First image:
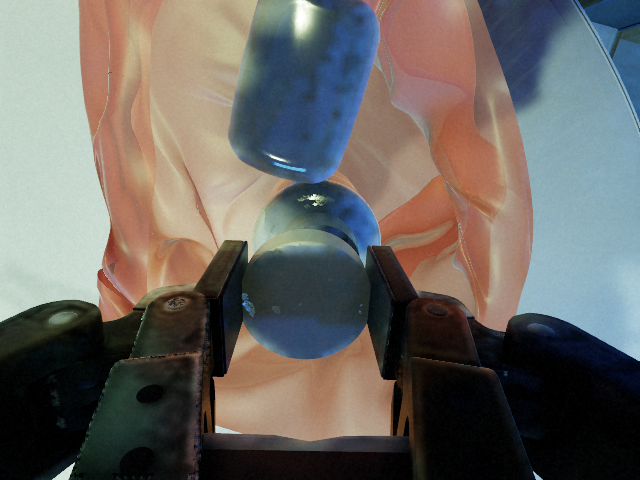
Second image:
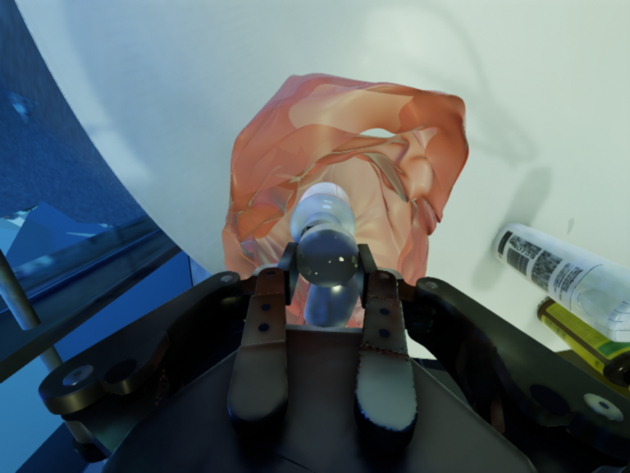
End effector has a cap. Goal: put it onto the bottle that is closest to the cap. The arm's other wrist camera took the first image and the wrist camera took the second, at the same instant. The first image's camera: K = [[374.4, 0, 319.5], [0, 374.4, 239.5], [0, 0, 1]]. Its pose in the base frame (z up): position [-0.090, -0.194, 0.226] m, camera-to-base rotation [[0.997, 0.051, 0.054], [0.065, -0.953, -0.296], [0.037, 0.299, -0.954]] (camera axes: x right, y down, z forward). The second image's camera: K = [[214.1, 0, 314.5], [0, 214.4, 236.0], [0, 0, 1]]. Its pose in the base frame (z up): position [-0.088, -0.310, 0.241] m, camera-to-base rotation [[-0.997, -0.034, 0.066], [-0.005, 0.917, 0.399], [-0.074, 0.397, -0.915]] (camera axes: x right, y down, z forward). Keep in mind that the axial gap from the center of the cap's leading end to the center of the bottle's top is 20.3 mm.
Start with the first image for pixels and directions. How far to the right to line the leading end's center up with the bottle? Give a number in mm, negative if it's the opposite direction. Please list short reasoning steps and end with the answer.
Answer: Leading end at [305, 287], bottle at [318, 265]
Gap along the axis ≈ 20.3 mm
Pushed straight on, it lands at [305, 264]
Its miss has a component of 12.9 px to the left
Scale that way ≈ 2.69 px/mm
Offset = 12.9 / 2.69 = 4.8 mm
Final answer: 4.8
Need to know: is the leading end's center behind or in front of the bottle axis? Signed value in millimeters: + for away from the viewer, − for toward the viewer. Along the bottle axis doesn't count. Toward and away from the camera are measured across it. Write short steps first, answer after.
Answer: The first image: leading end at [305, 287], bottle at [318, 265]
The second image: leading end at [327, 252], bottle at [321, 239]
Let g be the gap along the axis, d the offset away from the first image's camera, and s the offset to the right in the first image
s ≈ -4.8 mm
In the first image it looks 6.6 mm out along the axis: 0.36 g + 0.93 d + 0.04 s = 6.6
In the second image it looks 8.1 mm out along the axis: 0.41 g - 0.89 d + 0.17 s = 8.1
Solving: g = 20.4 mm, d = -0.6 mm
Final answer: -0.6
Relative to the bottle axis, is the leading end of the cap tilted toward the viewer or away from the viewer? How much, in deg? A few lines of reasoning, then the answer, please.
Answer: If it were straight, the cap would be seen about 25° from end-on
It's seen about 27° from end-on
Its tail end leans 27 - 25 = 2° away from the viewer, so its leading end points toward the viewer
Final answer: Toward, 2°
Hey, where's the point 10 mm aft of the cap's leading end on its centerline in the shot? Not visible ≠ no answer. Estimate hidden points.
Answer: [305, 302]
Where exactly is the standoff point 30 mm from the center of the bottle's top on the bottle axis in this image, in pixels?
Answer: [322, 301]
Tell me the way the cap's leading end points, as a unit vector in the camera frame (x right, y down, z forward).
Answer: [-0.03, -0.35, 0.94]
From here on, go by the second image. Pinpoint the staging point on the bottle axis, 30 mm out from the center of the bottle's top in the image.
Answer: [319, 259]
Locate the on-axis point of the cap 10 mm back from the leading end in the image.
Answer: [327, 259]
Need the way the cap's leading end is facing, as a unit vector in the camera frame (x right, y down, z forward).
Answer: [0.07, -0.35, 0.93]
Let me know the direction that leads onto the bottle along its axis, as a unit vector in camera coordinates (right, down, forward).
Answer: [0.07, -0.40, 0.91]
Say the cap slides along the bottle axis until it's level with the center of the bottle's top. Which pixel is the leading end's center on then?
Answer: [328, 239]
